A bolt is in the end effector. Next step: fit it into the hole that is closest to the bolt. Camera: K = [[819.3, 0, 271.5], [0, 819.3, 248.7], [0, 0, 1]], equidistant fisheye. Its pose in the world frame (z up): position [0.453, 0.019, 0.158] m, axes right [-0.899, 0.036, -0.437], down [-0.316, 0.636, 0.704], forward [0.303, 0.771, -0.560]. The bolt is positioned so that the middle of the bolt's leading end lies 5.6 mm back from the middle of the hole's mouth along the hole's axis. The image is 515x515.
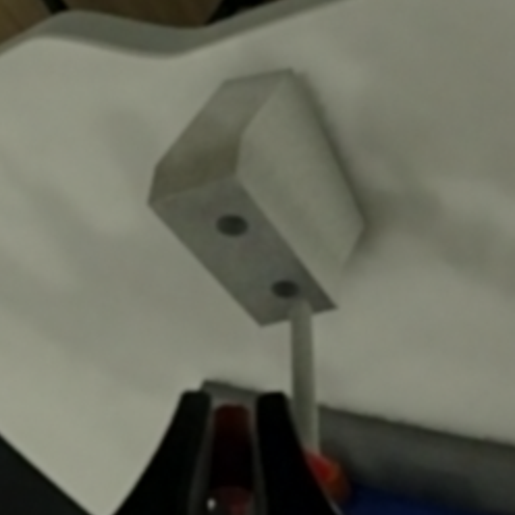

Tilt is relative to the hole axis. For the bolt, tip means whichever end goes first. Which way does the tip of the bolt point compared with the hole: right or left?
Left
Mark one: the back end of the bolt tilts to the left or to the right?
right
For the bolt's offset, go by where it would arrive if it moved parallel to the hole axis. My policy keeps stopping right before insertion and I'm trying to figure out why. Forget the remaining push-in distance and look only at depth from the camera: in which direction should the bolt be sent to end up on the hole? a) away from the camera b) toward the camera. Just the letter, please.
a
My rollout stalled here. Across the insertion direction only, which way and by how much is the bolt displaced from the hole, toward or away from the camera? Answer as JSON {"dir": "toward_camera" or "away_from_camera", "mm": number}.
{"dir": "toward_camera", "mm": 3.0}
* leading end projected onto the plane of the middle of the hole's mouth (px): [301, 283]
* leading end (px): [300, 300]
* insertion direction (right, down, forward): [0.06, -0.78, 0.62]
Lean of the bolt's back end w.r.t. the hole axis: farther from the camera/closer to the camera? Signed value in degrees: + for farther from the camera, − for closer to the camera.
-7.4
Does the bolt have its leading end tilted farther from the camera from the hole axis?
yes
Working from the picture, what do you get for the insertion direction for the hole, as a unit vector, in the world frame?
[0.38, -0.01, -0.93]
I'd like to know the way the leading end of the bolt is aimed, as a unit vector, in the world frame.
[0.44, 0.11, -0.89]
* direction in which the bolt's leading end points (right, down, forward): [0.00, -0.70, 0.72]
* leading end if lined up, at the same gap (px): [284, 306]
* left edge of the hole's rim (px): [270, 288]
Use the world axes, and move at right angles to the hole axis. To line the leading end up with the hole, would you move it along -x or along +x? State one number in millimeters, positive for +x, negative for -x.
4.1
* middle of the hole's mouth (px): [285, 289]
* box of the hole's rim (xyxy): [270, 280, 300, 298]
